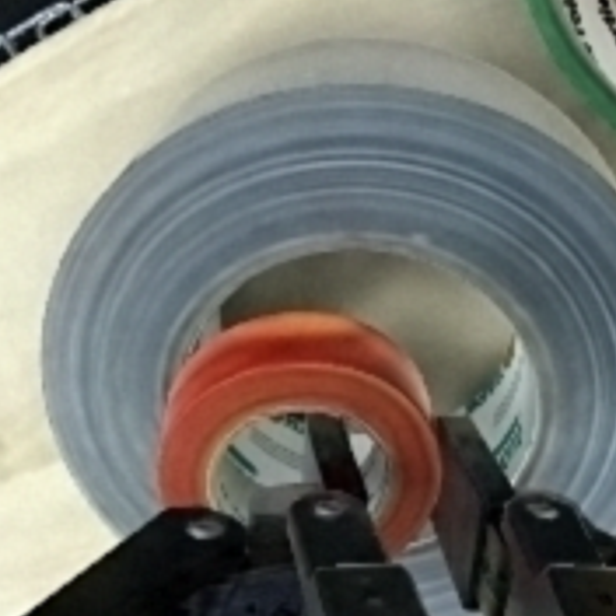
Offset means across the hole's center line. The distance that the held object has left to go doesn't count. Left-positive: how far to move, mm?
-11.8 mm
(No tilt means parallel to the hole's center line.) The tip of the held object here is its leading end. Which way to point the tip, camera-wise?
Toward the camera.
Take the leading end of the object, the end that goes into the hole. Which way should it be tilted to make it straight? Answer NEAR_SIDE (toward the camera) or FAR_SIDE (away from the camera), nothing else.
NEAR_SIDE
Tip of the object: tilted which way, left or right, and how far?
9° to the left
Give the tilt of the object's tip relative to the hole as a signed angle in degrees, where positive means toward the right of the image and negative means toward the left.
-9°
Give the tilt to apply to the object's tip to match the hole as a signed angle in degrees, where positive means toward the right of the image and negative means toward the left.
+9°
